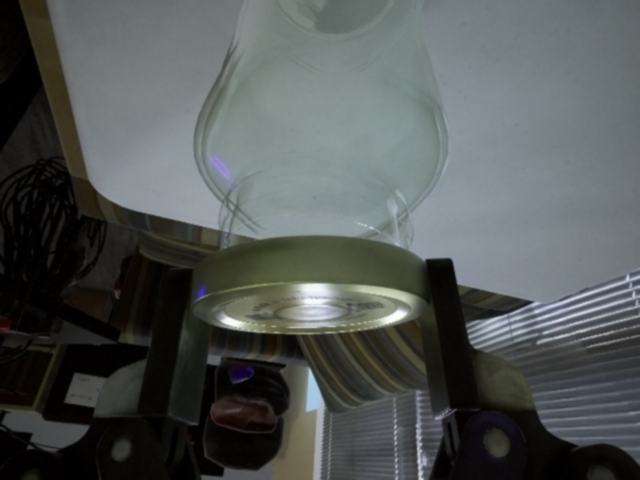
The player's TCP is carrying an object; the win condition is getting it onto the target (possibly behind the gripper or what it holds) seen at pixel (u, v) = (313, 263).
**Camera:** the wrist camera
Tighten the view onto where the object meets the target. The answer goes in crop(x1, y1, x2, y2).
crop(90, 30, 480, 420)
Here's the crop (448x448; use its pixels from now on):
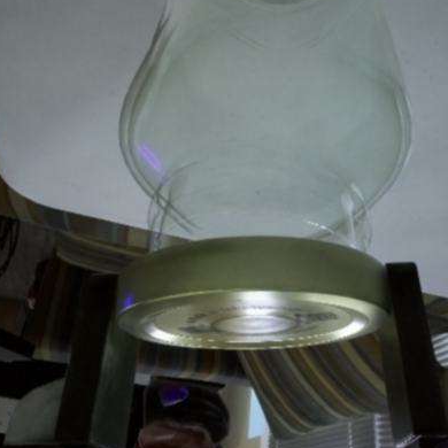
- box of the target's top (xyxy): [148, 208, 365, 308]
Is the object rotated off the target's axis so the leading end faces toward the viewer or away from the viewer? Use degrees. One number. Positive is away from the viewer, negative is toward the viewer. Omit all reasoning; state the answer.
-7
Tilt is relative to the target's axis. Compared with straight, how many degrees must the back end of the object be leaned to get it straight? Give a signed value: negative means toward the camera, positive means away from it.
-7°
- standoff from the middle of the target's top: 6.2 mm
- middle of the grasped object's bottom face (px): (253, 285)
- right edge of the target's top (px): (364, 276)
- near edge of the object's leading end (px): (259, 234)
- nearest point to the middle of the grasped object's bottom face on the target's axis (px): (255, 290)
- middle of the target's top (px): (256, 268)
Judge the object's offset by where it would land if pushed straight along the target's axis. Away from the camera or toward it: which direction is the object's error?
Toward the camera.
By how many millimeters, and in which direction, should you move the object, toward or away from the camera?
2.6 mm away from the camera
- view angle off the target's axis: 63°
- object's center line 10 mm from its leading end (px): (254, 325)
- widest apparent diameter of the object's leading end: 266 px
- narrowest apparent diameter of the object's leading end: 81 px
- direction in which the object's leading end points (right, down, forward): [-0.02, -0.92, 0.38]
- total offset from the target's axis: 2.6 mm
